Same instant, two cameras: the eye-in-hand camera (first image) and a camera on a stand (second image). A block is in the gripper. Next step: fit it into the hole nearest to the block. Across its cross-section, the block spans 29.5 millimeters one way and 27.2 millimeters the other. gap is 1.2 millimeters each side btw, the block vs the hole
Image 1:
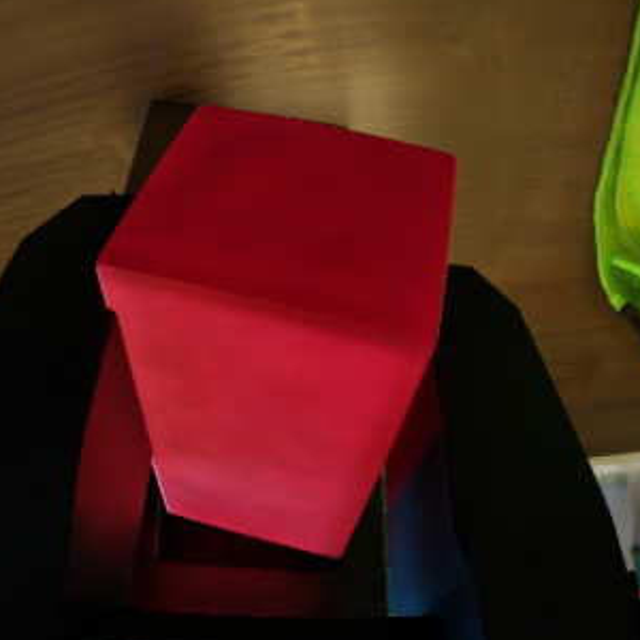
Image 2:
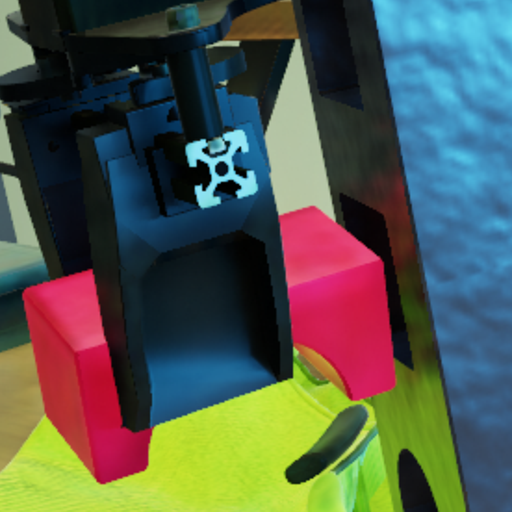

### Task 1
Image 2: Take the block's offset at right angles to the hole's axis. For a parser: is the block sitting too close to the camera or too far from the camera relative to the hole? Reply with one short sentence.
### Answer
It is too far from the camera.

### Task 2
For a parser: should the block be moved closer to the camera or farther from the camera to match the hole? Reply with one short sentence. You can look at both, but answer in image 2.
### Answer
It should be moved closer to the camera.

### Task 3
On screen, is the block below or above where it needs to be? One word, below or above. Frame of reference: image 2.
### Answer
below

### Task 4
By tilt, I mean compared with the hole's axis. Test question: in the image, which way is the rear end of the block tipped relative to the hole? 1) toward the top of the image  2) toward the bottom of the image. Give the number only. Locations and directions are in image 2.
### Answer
2

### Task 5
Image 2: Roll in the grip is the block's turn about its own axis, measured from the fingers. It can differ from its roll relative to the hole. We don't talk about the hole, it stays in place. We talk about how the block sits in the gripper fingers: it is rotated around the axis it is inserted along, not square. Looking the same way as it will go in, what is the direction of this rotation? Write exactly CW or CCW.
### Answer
CW

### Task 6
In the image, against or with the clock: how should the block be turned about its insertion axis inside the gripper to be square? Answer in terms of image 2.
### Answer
against the clock

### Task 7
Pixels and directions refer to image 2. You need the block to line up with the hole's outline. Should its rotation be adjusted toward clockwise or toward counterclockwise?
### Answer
It should be adjusted toward counterclockwise.

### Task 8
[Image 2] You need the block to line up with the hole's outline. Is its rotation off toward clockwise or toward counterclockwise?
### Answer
It's off toward clockwise.

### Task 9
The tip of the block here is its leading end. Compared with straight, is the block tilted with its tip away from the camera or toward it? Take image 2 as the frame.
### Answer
It's tilted with its tip away from the camera.

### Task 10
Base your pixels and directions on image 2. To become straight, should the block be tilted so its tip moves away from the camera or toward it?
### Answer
It should be tilted so its tip moves toward the camera.

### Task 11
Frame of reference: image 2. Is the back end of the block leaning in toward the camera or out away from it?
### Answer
toward
